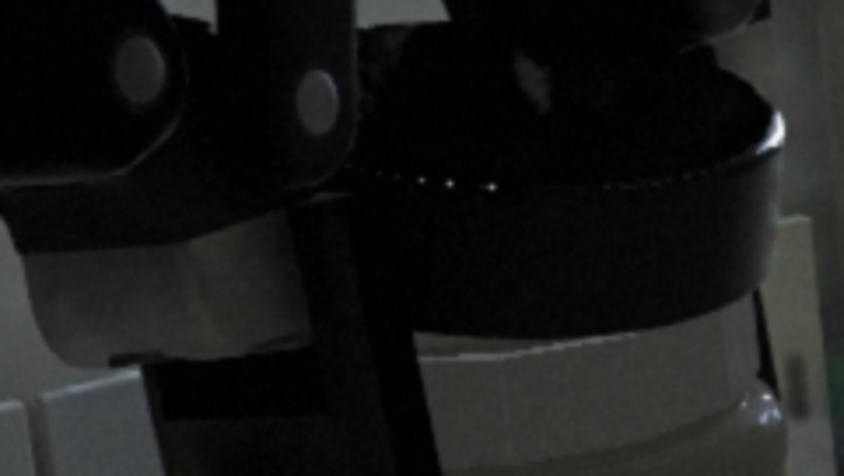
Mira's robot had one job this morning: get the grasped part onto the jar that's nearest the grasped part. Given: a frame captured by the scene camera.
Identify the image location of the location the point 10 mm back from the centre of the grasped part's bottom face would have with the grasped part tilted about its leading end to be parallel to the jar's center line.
[480, 119]
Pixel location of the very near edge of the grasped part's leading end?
[502, 341]
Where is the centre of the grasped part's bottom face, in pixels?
[495, 240]
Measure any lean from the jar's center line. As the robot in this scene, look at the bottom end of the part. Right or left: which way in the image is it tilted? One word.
left
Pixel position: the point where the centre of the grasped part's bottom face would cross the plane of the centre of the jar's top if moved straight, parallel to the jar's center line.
[501, 291]
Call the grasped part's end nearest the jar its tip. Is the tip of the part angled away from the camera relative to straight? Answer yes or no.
yes
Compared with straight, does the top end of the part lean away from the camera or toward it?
toward
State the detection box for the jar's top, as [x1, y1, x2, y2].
[263, 227, 746, 362]
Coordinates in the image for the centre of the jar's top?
[507, 291]
